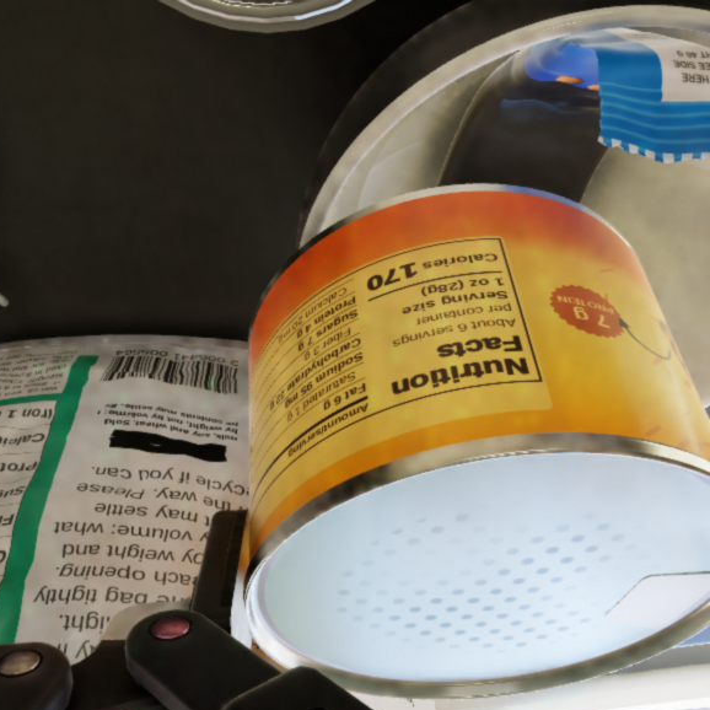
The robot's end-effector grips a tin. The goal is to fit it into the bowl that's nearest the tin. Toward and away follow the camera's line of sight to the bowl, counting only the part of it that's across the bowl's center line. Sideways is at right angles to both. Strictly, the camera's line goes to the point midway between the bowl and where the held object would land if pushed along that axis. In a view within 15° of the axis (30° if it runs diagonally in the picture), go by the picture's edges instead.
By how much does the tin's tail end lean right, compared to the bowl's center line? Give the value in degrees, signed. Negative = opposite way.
-1
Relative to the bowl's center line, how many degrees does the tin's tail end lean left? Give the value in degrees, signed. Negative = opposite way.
+1
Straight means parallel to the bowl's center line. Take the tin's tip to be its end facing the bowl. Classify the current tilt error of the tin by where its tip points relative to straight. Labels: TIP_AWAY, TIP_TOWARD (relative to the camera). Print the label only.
TIP_TOWARD
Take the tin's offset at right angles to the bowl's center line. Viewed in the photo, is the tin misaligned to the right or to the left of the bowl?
Left
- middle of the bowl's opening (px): (570, 287)
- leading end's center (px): (445, 347)
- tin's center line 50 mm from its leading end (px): (488, 553)
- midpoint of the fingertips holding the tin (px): (468, 520)
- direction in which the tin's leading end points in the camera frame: [-0.05, -0.76, 0.65]
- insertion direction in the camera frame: [-0.04, -0.72, 0.69]
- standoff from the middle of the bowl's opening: 6.7 mm
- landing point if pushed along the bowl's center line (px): (441, 326)
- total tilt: 3°
